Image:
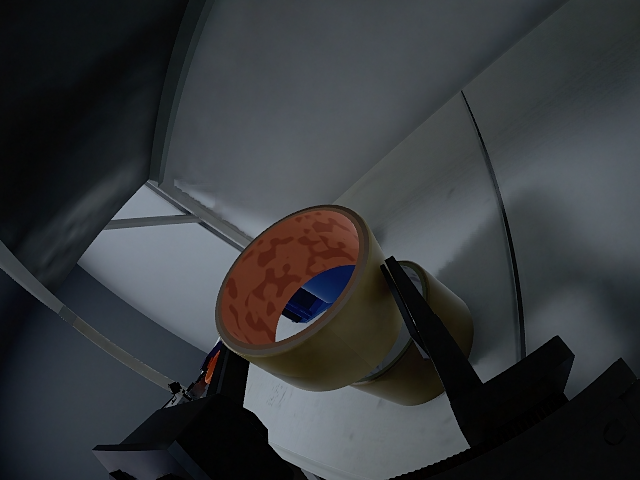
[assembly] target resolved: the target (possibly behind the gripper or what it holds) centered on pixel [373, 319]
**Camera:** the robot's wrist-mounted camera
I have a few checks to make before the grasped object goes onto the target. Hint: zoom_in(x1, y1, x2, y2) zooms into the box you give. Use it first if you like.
zoom_in(150, 180, 450, 480)
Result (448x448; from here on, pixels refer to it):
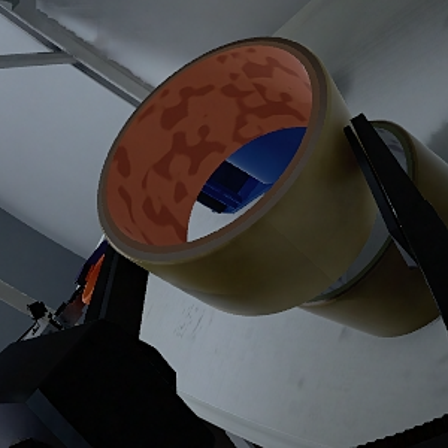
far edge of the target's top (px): (291, 187)
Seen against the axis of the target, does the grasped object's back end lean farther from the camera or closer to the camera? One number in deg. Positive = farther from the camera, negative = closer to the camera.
-24
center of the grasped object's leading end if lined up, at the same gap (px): (285, 179)
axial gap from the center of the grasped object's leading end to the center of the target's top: 25.0 mm
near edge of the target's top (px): (397, 238)
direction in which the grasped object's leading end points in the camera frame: [0.49, 0.66, 0.57]
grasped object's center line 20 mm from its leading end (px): (242, 179)
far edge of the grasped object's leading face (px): (213, 160)
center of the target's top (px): (333, 208)
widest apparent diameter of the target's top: 210 px
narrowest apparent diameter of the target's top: 117 px
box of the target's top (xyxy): [267, 118, 416, 307]
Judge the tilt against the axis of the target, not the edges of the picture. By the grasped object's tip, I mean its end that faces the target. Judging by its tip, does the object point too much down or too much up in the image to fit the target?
down
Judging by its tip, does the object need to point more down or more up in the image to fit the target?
up
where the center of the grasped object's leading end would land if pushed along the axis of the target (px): (317, 233)
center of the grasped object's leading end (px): (268, 206)
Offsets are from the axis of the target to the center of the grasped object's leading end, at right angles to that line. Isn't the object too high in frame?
No
